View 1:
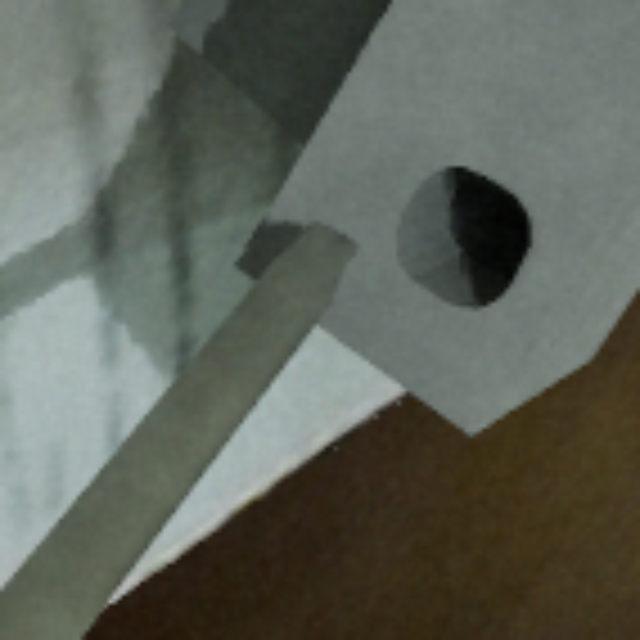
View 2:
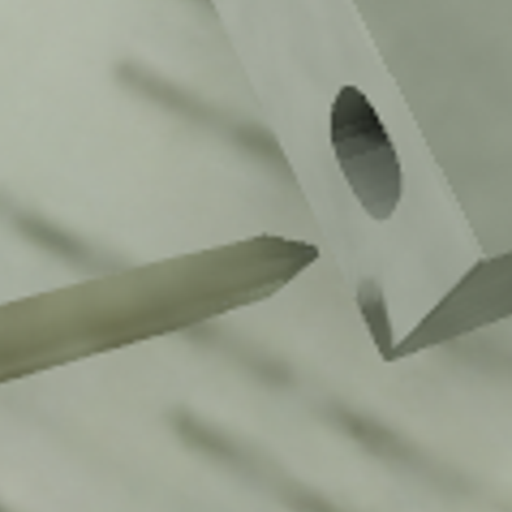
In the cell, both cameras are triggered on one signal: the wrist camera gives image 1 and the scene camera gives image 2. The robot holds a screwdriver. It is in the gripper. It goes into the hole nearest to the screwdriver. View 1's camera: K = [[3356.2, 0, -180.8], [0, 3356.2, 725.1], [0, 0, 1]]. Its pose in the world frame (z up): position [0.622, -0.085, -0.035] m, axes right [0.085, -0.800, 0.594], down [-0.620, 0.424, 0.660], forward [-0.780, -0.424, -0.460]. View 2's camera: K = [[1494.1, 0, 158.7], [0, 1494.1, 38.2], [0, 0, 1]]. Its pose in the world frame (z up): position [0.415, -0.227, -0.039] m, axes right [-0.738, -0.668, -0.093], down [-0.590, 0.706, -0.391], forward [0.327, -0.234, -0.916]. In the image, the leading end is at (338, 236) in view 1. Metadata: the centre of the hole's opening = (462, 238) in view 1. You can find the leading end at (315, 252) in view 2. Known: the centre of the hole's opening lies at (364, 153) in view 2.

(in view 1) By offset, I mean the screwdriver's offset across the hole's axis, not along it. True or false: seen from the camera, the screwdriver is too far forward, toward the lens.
False

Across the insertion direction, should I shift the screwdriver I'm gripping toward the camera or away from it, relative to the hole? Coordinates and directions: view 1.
I should shift it toward the camera.

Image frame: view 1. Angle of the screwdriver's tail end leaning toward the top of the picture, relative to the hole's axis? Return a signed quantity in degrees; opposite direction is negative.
-9

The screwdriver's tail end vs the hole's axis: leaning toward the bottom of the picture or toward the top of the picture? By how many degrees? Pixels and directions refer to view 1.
down, 9°

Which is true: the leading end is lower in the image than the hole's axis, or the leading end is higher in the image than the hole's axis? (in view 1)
higher

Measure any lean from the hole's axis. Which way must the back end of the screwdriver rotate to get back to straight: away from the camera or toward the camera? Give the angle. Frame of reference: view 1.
Away from the camera, 6°

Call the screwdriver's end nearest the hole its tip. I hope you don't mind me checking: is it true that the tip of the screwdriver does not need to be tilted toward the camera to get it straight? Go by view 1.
No
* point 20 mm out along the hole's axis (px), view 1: (372, 282)
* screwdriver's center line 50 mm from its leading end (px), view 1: (181, 436)
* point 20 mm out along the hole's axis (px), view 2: (141, 228)
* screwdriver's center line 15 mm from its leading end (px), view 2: (162, 296)
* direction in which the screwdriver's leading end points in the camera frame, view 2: [0.86, -0.17, 0.47]
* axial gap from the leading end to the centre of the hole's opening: 4.4 mm
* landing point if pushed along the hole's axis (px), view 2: (361, 236)
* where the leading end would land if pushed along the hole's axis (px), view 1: (359, 227)

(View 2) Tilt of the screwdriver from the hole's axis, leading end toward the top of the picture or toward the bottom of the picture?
down

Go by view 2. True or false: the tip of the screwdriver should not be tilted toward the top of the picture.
False
